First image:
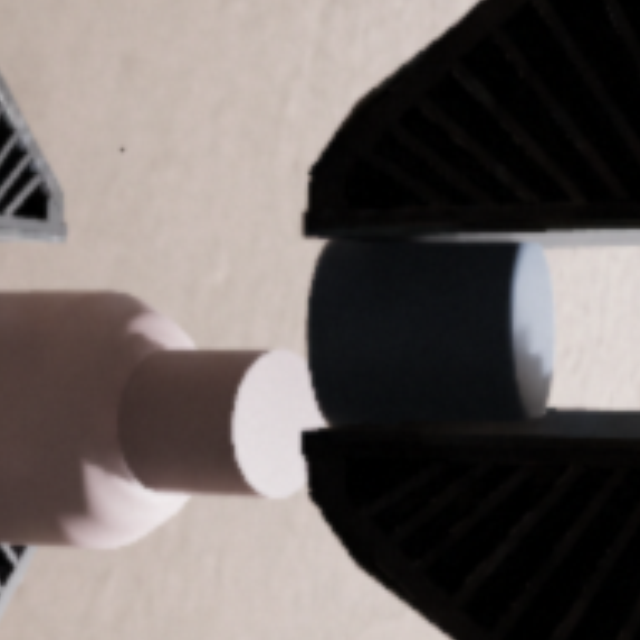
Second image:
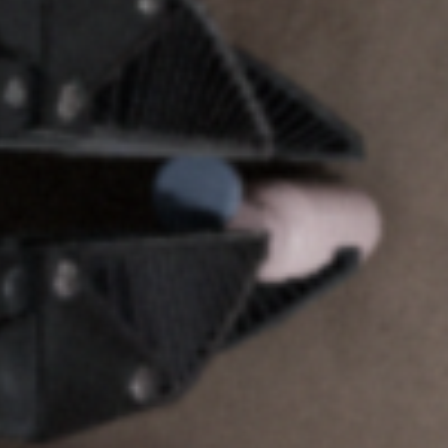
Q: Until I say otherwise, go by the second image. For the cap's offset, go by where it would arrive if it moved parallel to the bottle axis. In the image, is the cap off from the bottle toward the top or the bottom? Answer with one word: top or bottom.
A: top
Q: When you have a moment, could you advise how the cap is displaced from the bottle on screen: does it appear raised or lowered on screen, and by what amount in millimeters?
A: Raised, 7.2 mm
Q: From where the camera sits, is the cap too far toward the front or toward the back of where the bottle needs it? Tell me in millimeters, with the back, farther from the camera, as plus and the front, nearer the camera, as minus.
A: +3.9 mm
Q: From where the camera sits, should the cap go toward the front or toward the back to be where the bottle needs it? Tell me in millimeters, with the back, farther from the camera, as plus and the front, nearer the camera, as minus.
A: -3.9 mm
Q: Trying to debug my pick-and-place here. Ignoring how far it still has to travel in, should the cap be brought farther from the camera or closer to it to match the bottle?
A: Closer
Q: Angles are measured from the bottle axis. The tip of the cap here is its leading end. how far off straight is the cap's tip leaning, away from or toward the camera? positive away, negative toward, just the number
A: +17°
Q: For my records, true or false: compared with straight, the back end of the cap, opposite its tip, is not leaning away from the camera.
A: True
